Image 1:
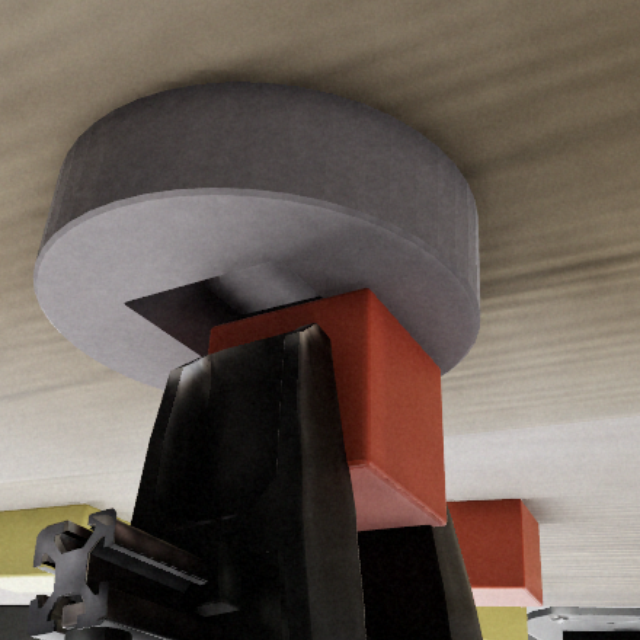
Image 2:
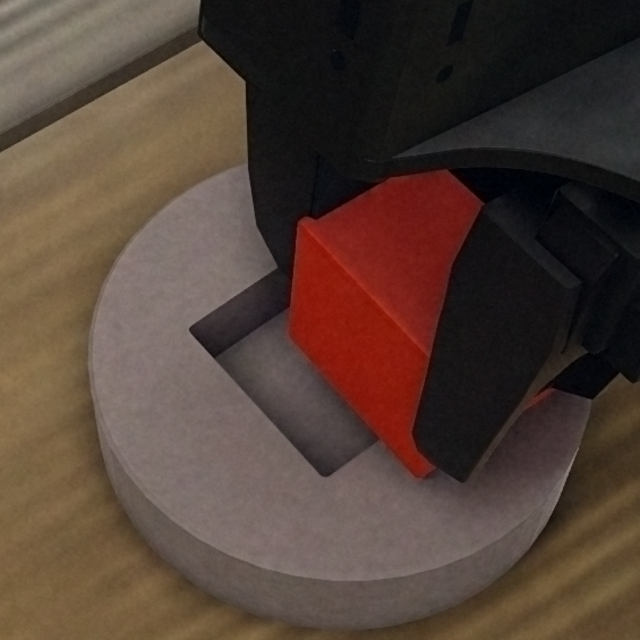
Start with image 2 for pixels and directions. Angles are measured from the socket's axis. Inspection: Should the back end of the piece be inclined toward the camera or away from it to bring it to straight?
The back end should be inclined 2° toward the camera.
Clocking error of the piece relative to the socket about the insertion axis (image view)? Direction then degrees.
CW 2 deg
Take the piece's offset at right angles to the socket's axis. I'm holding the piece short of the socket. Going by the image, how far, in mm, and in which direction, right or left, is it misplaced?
13 mm, right
